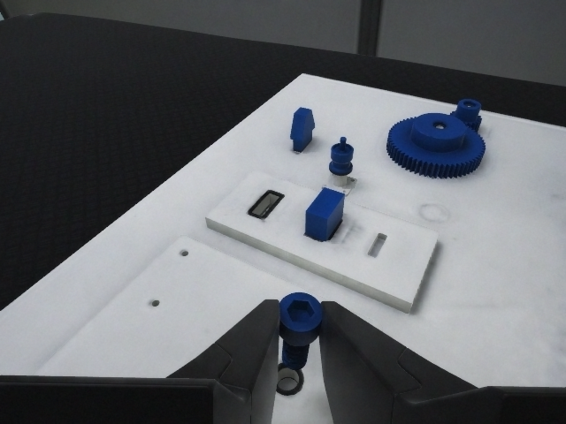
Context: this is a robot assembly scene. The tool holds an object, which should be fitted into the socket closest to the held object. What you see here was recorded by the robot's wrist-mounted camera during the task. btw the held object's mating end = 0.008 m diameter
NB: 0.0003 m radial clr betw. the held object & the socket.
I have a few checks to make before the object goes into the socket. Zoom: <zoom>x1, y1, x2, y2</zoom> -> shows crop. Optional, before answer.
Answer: <zoom>210, 254, 380, 424</zoom>
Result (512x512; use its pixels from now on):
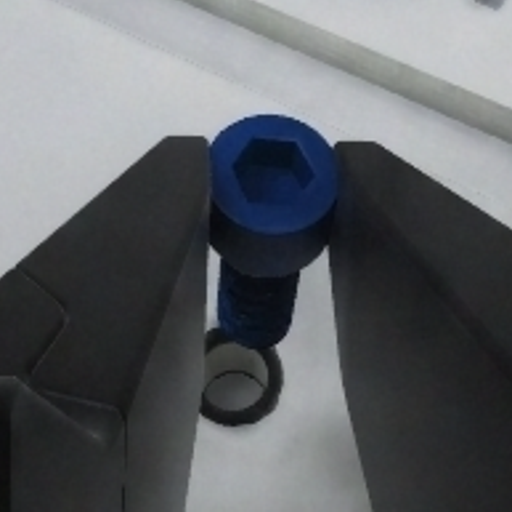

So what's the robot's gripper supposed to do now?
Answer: Tilt the object's top 4° left, pivoting on its leading end. Shift the object 2.7 mm left and 4.9 mm farther from the camera. Then push it straight in.
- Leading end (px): (254, 314)
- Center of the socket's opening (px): (233, 374)
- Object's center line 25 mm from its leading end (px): (270, 187)
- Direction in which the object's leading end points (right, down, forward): [-0.04, 0.73, 0.68]
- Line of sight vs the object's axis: 26°
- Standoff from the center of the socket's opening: 25.5 mm
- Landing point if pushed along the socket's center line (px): (256, 413)
